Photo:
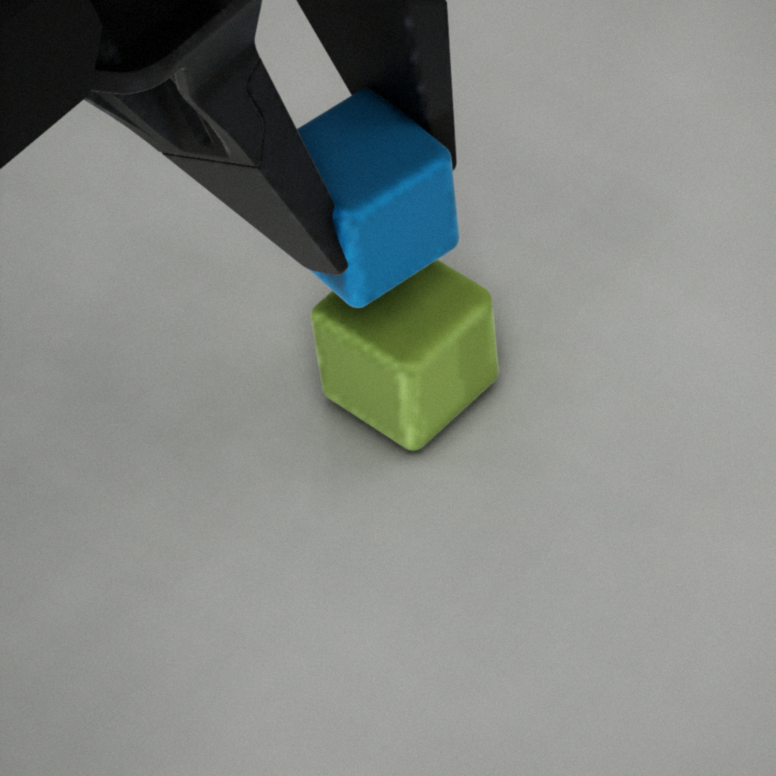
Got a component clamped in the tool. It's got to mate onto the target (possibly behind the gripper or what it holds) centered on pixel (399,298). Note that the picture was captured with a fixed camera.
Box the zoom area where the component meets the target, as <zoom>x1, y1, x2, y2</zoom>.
<zoom>200, 60, 600, 460</zoom>
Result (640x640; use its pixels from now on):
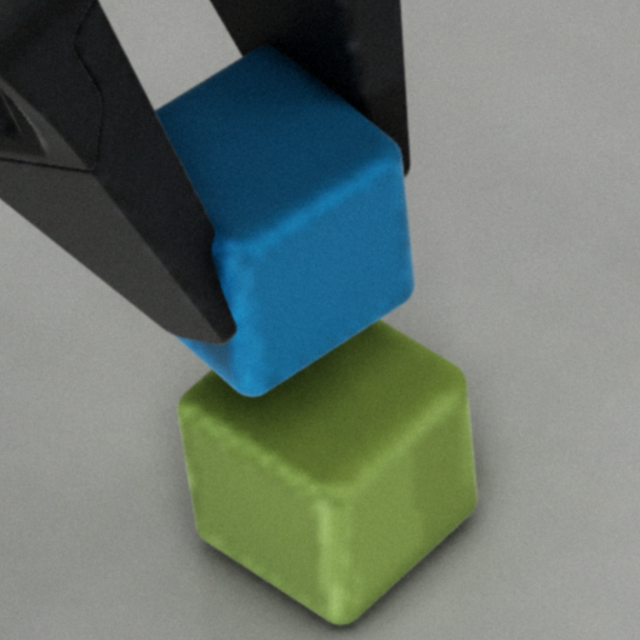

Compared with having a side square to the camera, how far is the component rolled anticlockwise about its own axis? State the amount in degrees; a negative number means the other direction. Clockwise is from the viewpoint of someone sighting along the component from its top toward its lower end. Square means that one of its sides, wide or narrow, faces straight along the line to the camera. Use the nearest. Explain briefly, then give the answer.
Across its lower end, its midline runs from x=185, y=352 to x=355, y=244
Square to the camera, that would run from x=163, y=312 to x=378, y=284
So it's rolled about 33° anticlockwise
Answer: +33

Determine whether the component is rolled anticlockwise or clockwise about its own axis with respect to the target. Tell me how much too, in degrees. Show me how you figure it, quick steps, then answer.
Across its lower end, its midline runs from x=185, y=352 to x=355, y=244
Matched to the target, that would run from x=197, y=361 to x=343, y=236
So it's rolled about 9° clockwise
Answer: clockwise, 9°

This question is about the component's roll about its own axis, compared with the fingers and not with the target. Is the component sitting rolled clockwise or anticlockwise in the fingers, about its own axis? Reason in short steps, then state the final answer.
Across its lower end, its midline runs from x=185, y=352 to x=355, y=244
Square in the fingers, that would run from x=200, y=363 to x=339, y=234
So it's rolled about 12° clockwise
Answer: clockwise

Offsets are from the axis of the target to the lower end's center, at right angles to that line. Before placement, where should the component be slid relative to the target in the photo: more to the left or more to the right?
It should be slid more to the right.

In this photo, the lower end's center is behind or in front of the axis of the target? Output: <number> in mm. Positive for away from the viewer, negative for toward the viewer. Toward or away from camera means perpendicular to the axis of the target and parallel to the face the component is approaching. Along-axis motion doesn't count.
+4.6

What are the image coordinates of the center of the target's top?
x=319, y=381

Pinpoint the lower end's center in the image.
x=270, y=298

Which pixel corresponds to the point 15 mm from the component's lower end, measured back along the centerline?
x=259, y=209

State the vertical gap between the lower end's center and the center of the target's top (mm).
10.6 mm

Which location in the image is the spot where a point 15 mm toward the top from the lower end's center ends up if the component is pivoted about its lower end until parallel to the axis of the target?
x=258, y=210

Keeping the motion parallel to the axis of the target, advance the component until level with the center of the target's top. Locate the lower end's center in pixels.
x=279, y=358
